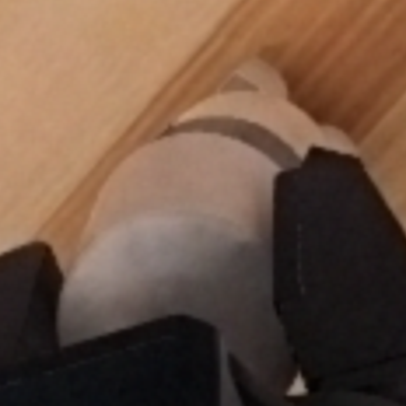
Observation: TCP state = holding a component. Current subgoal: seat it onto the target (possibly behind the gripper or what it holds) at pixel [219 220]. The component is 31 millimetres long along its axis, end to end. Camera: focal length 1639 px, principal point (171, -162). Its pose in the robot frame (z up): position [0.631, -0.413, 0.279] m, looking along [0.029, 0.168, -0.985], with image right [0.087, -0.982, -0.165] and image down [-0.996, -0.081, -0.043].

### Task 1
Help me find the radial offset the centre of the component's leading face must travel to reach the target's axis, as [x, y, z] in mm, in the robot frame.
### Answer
[1.1, -1.7, 0.0]
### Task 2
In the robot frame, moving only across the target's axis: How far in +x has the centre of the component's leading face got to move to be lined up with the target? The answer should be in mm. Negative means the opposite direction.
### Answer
1.1
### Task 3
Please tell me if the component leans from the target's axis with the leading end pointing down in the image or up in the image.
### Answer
up
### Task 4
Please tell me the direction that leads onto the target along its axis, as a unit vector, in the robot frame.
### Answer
[0.00, 0.00, -1.00]
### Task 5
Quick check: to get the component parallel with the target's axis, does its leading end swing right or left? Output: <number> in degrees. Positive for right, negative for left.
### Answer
4
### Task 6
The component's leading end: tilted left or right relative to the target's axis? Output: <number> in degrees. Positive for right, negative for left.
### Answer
-4
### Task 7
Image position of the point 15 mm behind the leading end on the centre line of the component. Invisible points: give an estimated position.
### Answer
(191, 278)
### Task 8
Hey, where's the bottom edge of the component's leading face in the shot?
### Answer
(202, 339)
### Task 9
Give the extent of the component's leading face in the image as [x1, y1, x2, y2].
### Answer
[92, 129, 309, 339]
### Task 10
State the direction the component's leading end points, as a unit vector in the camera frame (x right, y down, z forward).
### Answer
[0.09, -0.12, 0.99]
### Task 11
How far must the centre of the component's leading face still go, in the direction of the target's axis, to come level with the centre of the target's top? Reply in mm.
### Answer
Hard to tell from nearly end-on: probably 0 to 23 mm. A look from the side would settle it.
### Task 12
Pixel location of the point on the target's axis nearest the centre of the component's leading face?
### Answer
(214, 228)
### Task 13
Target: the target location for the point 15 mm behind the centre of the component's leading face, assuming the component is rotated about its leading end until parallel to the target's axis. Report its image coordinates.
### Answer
(182, 259)
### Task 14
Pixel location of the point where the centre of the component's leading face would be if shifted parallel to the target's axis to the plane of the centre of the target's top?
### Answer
(206, 227)
